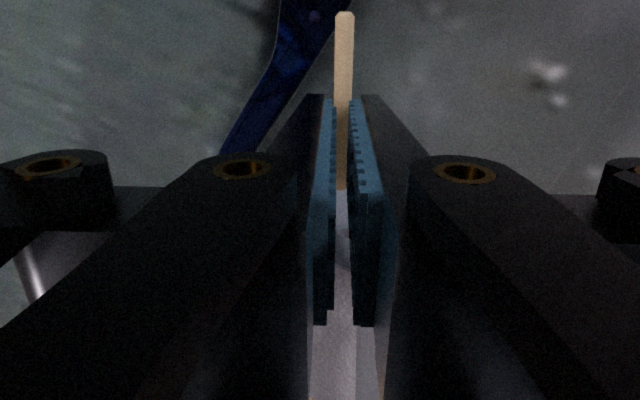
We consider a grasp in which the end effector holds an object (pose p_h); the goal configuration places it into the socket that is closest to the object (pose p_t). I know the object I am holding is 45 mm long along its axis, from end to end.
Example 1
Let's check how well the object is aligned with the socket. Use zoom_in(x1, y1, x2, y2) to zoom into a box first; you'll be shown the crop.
zoom_in(260, 80, 460, 280)
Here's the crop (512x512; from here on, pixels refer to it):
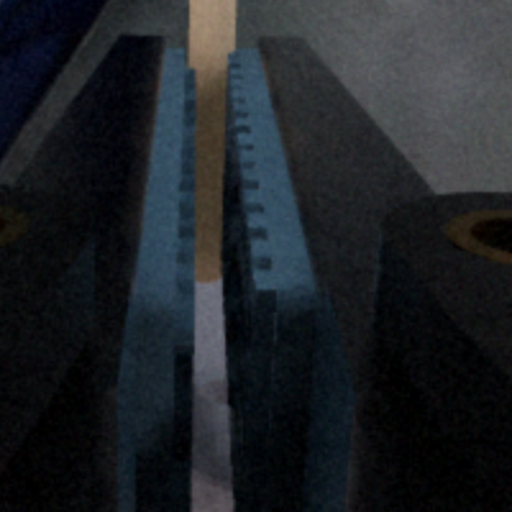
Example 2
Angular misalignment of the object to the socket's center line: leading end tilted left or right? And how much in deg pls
Left, 1 deg
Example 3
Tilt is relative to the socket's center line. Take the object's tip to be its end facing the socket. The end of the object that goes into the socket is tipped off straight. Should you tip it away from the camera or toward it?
toward
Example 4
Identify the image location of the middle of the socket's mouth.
[229, 391]
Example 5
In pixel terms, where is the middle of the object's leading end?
[205, 278]
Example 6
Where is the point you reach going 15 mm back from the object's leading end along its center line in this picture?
[209, 144]
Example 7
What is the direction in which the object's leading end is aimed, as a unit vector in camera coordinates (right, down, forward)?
[0.00, 0.90, 0.44]
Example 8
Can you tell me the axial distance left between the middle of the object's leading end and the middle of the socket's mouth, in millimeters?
13.6 mm
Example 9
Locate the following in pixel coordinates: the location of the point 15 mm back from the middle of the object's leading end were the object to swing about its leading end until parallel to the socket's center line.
[205, 141]
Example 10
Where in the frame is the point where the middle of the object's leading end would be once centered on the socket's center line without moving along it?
[231, 277]
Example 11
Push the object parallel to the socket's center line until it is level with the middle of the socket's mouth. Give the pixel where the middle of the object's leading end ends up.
[205, 391]
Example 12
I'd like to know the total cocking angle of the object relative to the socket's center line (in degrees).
5 deg
